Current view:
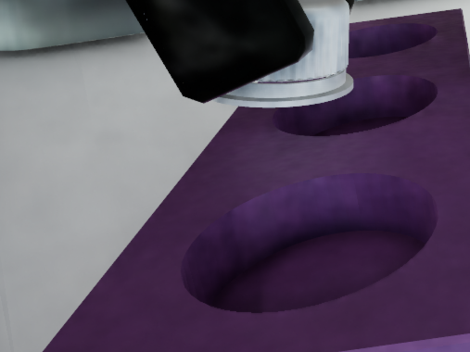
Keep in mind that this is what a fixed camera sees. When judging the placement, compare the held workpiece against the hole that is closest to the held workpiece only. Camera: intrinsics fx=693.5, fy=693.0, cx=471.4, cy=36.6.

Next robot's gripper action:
Swing the held workpiece's tail end 10.8° to the left, pivoting on its leading end. Shift the held workpiece 14 mm to the right and 8 mm further from the camera. Then guide it straight in.

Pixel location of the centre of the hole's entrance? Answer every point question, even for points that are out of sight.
(356, 102)

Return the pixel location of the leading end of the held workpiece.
(277, 88)

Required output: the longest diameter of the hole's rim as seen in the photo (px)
168 px

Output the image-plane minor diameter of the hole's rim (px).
53 px

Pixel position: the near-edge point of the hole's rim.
(366, 130)

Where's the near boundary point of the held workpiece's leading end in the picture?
(277, 110)

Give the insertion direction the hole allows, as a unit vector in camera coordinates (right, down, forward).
[0.12, 0.96, 0.25]

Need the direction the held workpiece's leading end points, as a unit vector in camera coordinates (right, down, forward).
[-0.05, 0.98, 0.19]

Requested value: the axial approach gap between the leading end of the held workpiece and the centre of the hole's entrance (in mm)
8 mm

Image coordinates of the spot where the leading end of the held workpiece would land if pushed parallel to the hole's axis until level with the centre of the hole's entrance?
(286, 131)

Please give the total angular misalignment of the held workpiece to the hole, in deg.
10.9°
